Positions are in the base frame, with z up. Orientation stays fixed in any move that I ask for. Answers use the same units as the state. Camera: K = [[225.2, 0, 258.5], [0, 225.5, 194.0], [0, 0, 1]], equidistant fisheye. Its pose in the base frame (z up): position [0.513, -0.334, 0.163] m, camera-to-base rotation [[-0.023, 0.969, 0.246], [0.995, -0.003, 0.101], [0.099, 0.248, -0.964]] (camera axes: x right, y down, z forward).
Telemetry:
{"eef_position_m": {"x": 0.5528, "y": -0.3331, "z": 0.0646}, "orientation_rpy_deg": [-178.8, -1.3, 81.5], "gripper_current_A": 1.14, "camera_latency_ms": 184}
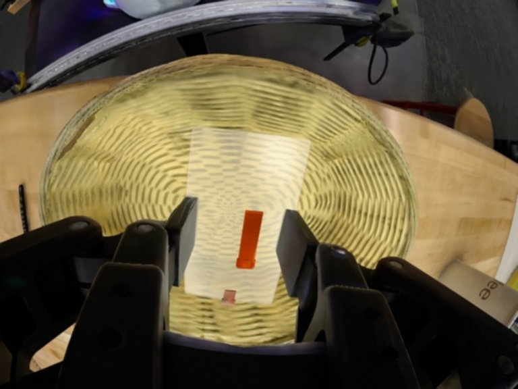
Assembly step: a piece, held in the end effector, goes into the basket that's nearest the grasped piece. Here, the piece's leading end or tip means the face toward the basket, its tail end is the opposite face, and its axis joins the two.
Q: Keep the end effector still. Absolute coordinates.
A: {"x": 0.5528, "y": -0.3331, "z": 0.0646}

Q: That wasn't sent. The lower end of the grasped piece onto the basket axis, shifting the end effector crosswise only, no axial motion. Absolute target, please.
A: {"x": 0.5637, "y": -0.3394, "z": 0.0646}
